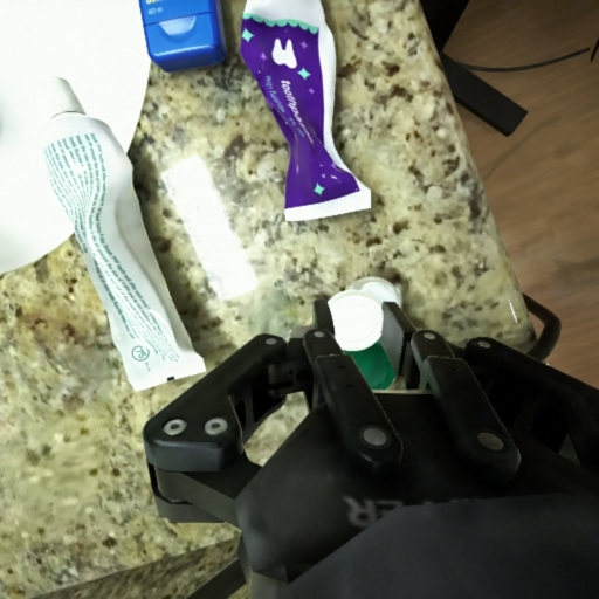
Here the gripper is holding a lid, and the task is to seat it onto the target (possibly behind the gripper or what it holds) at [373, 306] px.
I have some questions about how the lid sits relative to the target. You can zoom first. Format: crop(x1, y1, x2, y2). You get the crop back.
crop(260, 240, 410, 390)
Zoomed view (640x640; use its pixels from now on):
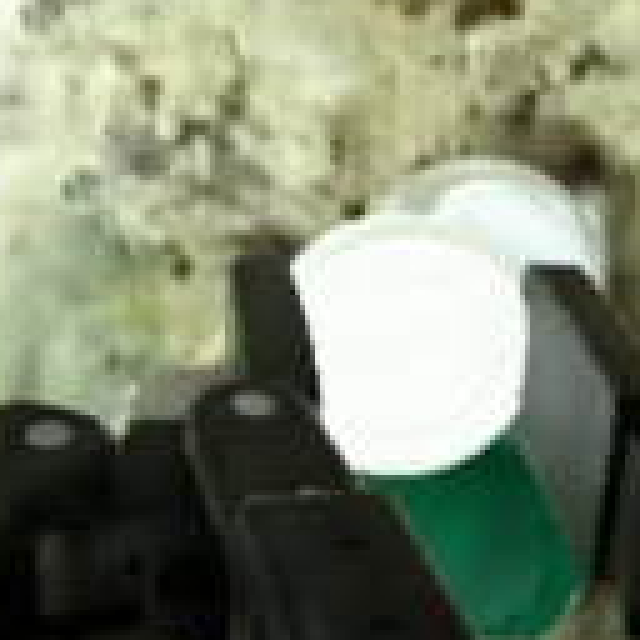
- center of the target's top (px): x=484, y=283
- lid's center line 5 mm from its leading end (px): x=401, y=351
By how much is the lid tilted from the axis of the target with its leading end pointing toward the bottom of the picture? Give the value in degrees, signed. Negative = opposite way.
-11.3
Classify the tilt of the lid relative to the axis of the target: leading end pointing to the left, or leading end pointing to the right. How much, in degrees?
left, 5.8 deg
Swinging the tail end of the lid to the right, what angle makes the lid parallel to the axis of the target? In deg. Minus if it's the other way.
-5.8
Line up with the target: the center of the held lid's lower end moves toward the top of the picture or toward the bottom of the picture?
up
